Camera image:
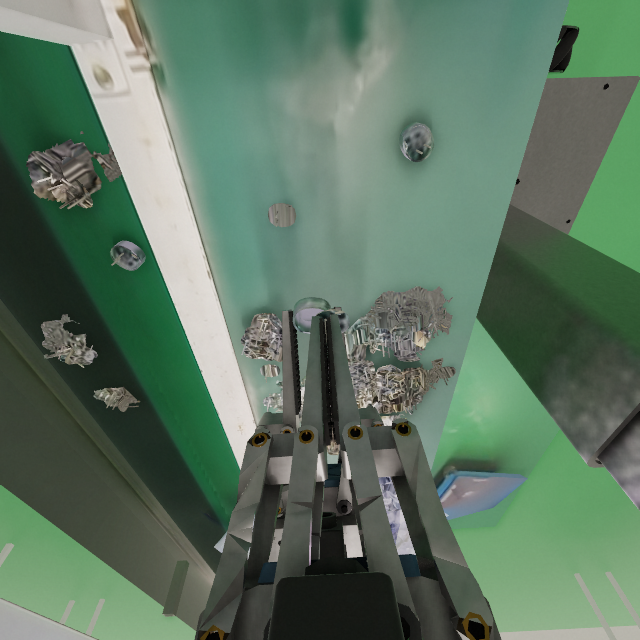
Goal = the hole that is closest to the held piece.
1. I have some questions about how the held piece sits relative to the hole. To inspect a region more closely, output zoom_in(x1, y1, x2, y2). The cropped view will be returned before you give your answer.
zoom_in(260, 280, 380, 400)
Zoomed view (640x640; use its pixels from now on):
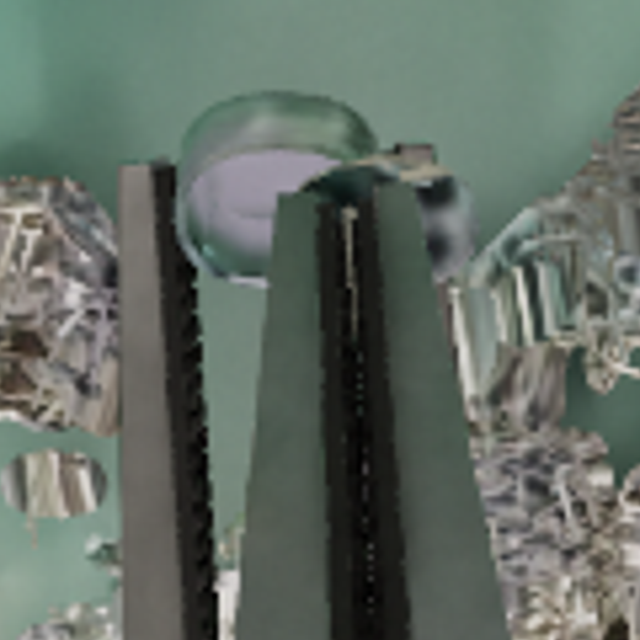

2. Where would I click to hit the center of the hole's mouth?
(279, 218)

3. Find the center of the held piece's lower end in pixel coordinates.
(381, 225)

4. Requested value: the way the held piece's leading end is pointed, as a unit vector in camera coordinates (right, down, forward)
[-0.02, -0.57, 0.82]

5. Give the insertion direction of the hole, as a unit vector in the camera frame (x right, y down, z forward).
[-0.03, -0.58, 0.81]

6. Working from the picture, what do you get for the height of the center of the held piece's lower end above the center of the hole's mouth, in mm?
6.9

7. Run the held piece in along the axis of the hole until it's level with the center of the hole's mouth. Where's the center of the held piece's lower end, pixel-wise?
(377, 193)

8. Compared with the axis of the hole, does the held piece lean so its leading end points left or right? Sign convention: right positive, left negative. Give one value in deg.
1

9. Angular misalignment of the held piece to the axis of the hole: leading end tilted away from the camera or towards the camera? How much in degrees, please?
1 degree away

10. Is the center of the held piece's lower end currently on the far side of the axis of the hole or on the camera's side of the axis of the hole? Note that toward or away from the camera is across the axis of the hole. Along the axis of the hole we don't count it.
camera's side

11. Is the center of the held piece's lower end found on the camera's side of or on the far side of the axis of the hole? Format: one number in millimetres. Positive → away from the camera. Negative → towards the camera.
-3.0

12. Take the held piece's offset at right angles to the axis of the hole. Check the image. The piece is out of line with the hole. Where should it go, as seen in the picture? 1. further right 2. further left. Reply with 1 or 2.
2

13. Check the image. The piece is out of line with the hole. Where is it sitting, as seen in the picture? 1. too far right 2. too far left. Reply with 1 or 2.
1
